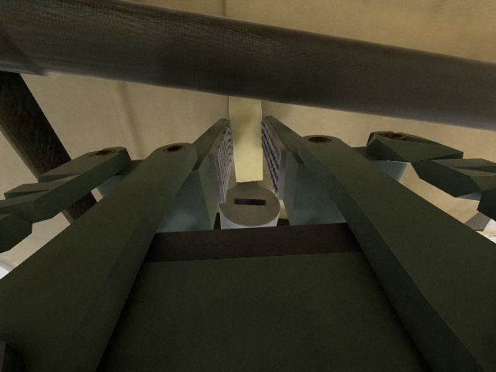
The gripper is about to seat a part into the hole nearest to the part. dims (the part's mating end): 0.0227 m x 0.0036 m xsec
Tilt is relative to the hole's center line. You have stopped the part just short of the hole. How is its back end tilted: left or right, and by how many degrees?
Left, 6.9°
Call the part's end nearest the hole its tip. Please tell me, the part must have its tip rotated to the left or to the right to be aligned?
To the left.
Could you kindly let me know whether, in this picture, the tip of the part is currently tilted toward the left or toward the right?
The tip is tilted toward the right.
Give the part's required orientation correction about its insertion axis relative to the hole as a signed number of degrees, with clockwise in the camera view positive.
6.7°
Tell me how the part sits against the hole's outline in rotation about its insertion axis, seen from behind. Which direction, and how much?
Counterclockwise, 6.7 degrees
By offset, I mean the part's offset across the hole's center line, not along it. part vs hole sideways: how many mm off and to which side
1.7 mm, left
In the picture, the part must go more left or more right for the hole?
More right
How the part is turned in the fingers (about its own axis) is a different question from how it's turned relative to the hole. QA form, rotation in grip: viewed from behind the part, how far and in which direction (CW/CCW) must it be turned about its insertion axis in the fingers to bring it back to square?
5.3° CW
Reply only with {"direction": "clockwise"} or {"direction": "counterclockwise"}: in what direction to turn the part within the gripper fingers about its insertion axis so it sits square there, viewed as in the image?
{"direction": "clockwise"}
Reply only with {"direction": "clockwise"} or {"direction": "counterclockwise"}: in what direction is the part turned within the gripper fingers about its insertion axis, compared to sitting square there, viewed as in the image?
{"direction": "counterclockwise"}
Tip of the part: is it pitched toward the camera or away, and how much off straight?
Toward, 5.8°
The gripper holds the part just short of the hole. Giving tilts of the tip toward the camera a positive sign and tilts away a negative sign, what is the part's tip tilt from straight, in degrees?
+5.8°
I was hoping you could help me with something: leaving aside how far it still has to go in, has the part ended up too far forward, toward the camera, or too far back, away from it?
back
